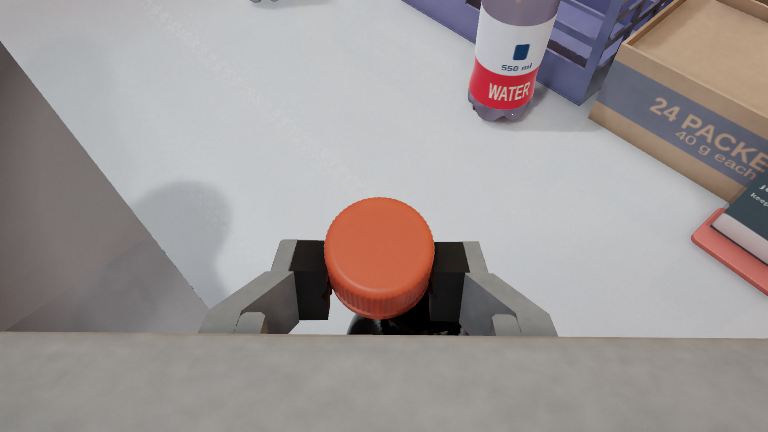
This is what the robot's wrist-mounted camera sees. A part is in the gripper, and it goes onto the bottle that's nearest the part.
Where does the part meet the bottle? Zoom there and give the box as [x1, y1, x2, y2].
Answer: [240, 162, 510, 432]
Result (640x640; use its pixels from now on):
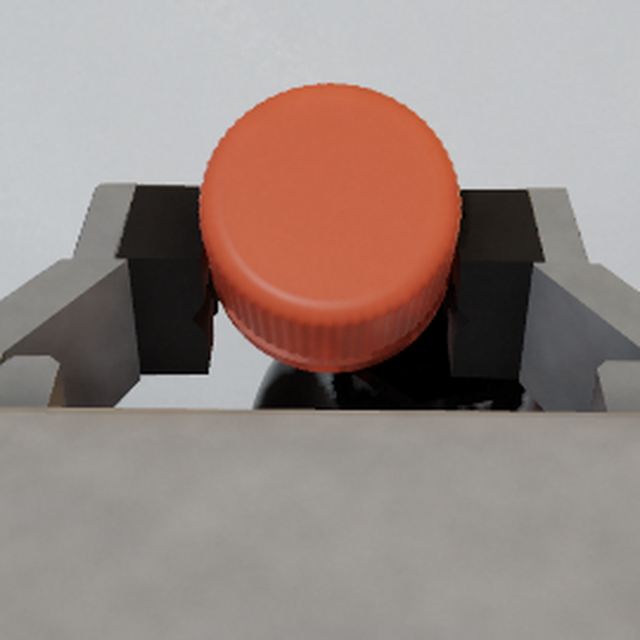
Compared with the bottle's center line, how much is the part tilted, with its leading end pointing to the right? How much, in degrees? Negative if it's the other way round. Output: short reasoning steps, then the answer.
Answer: Leading end at (331, 254)
20 mm back along its center line: (330, 198)
If it were straight, that would be at (324, 173)
The difference has a component of 6.0 px to the right
At about 8.92 px/mm, that's 6.0 / 8.92 = 0.7 mm
Its upper end leans asin(0.7 / 20) = 2° that way, so its leading end points to the left
Final answer: -2
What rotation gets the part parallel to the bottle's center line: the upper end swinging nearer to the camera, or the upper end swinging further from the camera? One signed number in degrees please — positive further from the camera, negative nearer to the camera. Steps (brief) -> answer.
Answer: Leading end at (331, 254)
20 mm back along its center line: (330, 198)
If it were straight, that would be at (324, 173)
The difference has a component of 24.5 px nearer to the camera
At about 7.72 px/mm, that's 24.5 / 7.72 = 3.2 mm
Its upper end leans asin(3.2 / 20) = 9° that way, so its leading end points further from the camera
Final answer: +9
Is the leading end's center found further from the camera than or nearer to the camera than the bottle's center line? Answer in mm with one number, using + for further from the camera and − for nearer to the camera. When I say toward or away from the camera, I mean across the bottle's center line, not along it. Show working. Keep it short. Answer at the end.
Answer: Leading end at (331, 254), bottle at (433, 322)
Gap along the axis ≈ 7.8 mm
Pushed straight on, it lands at (333, 280)
Its miss has a component of 40.5 px further from the camera
Scale that way ≈ 7.0 px/mm
Offset = 40.5 / 7.0 = 5.8 mm
Final answer: +5.8
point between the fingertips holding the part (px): (332, 223)
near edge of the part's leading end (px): (327, 373)
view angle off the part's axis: 18 degrees
